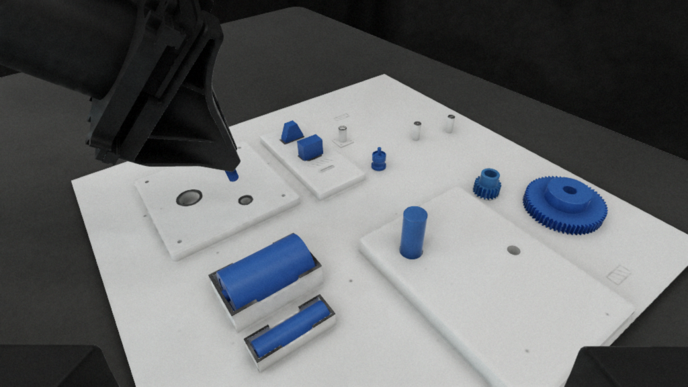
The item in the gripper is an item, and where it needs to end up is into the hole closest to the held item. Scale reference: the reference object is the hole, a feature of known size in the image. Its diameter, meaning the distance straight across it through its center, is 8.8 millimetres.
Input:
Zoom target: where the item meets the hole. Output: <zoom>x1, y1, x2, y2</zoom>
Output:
<zoom>200, 130, 300, 230</zoom>
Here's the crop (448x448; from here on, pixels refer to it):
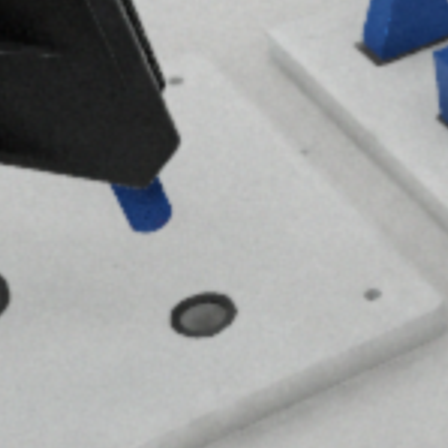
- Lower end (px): (150, 216)
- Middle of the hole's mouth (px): (203, 314)
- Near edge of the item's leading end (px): (154, 232)
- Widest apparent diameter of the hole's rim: 48 px
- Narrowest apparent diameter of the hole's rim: 30 px
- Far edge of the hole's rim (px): (199, 300)
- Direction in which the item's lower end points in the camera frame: [0.07, 0.61, 0.79]
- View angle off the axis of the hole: 50°
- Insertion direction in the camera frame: [0.02, 0.76, 0.65]
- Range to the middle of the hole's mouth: 35.6 cm
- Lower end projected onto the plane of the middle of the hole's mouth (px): (177, 325)
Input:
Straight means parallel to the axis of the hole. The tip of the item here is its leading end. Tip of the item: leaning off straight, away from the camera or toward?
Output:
Away
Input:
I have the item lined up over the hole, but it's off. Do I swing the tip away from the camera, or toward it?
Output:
Toward the camera.
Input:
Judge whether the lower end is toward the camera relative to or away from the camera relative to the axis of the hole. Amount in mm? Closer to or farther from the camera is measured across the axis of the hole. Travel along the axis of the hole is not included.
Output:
Toward, 1.3 mm
